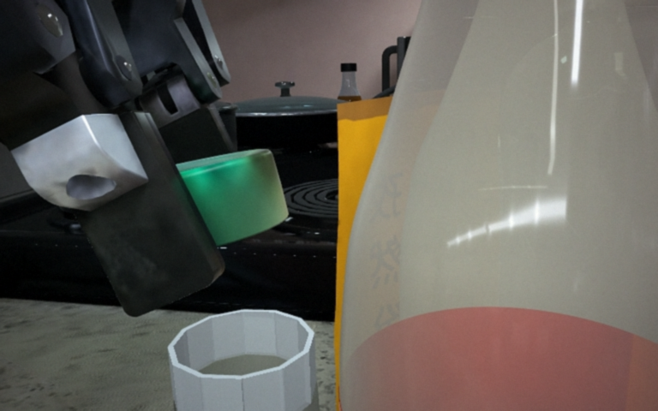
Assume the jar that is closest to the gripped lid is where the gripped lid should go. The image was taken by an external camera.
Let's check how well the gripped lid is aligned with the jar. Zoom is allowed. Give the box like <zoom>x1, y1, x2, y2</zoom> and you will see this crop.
<zoom>0, 61, 350, 411</zoom>
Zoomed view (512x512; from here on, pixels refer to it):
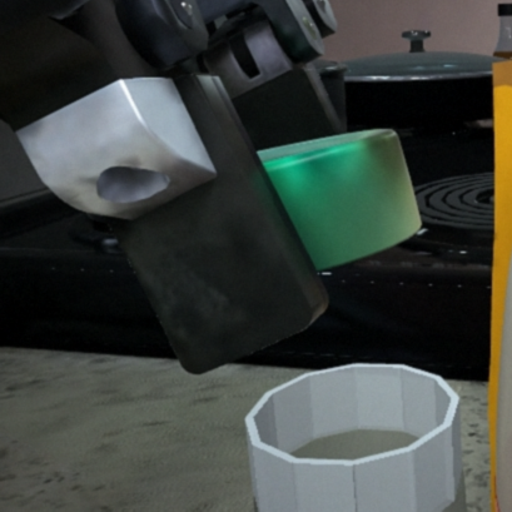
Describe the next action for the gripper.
Swing the gripped lid's back end 10° right and 6° to the near side, pivoting on its leading end. Move the gripped lid 6.8 mm right and 4.7 mm to the near side. Then push it straight on.
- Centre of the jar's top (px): (354, 407)
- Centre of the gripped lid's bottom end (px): (301, 254)
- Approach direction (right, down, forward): [0.03, 0.97, 0.24]
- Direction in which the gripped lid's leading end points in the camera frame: [0.22, 0.96, 0.16]
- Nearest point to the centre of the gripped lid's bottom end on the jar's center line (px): (342, 258)
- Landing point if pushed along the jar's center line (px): (314, 400)
